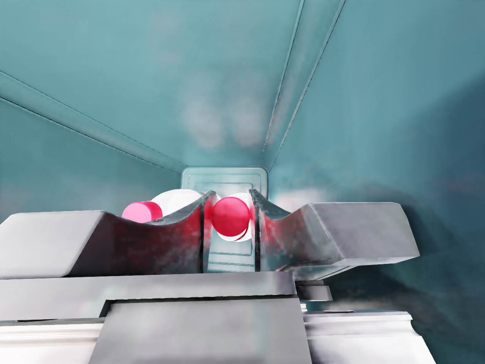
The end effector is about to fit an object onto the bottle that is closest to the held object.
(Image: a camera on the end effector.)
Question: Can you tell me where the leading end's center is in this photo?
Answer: (231, 214)

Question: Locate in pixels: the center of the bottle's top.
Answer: (229, 226)

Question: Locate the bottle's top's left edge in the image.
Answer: (215, 226)

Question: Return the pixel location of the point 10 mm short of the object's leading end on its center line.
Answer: (230, 216)

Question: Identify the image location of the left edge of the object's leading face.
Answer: (213, 214)

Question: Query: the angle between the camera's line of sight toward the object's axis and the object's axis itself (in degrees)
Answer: 7

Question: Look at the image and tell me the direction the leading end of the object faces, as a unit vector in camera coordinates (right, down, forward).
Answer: [0.02, 0.12, 0.99]

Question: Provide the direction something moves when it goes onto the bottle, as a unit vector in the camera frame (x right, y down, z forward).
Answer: [0.10, 0.10, 0.99]

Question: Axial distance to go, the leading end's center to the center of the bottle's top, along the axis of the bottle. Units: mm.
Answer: Can't tell exactly when looking along the axis: probably 0 to 6 mm. A side view would settle it.

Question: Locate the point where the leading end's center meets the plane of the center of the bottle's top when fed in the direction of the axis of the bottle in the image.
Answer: (232, 214)

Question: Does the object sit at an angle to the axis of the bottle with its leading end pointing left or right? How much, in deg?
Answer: 5 degrees left

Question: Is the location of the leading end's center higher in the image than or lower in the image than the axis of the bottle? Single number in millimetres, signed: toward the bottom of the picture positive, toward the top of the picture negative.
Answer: -10.7

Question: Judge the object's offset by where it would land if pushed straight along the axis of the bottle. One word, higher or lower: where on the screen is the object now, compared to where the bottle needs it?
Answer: higher

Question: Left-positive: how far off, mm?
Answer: -2.2 mm
